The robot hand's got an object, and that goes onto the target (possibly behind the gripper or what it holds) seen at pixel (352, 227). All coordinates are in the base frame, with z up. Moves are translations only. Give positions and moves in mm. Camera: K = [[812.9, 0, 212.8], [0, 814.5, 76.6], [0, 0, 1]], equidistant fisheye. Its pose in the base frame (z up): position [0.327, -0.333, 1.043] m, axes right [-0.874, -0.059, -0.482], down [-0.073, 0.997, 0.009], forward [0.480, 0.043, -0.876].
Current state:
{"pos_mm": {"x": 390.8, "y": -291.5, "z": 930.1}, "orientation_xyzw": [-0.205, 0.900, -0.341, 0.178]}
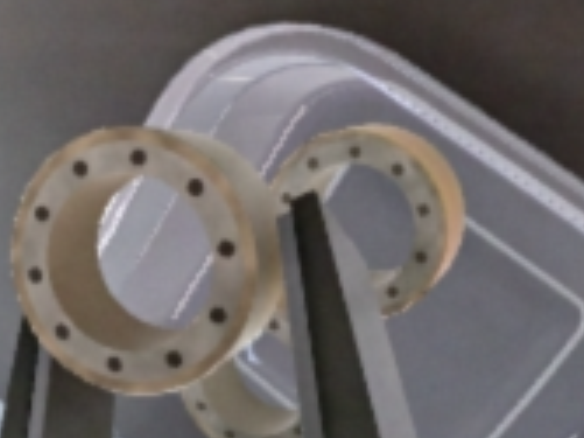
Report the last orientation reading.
[-0.205, 0.900, -0.341, 0.178]

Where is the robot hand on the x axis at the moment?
390.8 mm
